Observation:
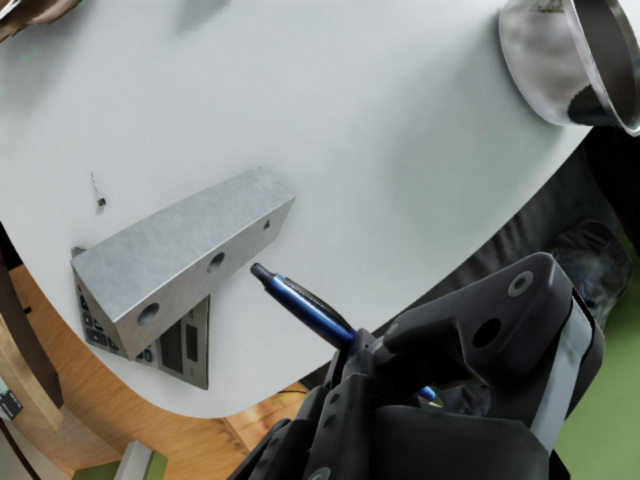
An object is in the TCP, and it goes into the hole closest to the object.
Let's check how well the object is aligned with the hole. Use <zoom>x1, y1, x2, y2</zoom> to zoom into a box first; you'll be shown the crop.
<zoom>170, 210, 320, 360</zoom>
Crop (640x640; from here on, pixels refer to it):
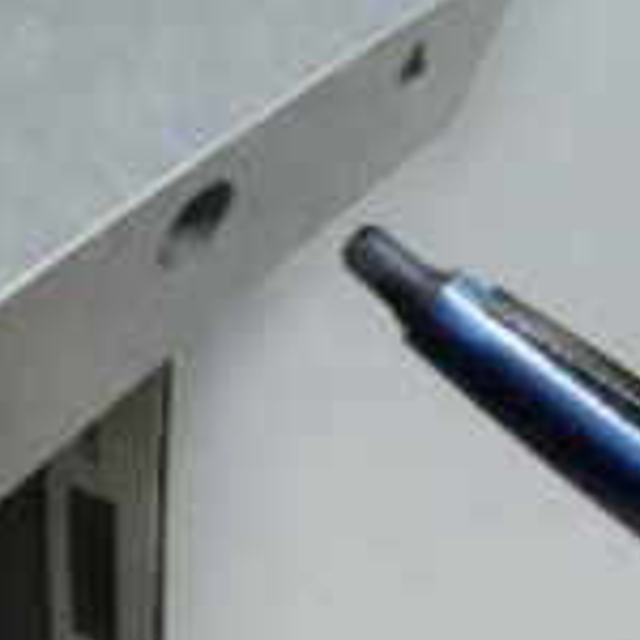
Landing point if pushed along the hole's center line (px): x=260, y=163
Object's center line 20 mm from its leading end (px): x=493, y=354
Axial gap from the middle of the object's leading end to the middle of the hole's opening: 13.2 mm
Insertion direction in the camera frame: [-0.80, -0.59, 0.11]
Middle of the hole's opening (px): x=195, y=224
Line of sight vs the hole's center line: 70 deg
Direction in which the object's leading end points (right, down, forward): [-0.76, -0.64, -0.11]
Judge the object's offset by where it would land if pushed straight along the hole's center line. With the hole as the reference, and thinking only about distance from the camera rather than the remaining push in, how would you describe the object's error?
Further from the camera than the target
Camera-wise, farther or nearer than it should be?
Farther
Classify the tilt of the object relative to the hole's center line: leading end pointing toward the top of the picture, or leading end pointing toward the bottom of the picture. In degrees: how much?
1 deg up
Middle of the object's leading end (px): x=350, y=237
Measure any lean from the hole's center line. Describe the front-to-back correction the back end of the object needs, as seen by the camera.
Leaning toward the camera
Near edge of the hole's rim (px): x=179, y=213
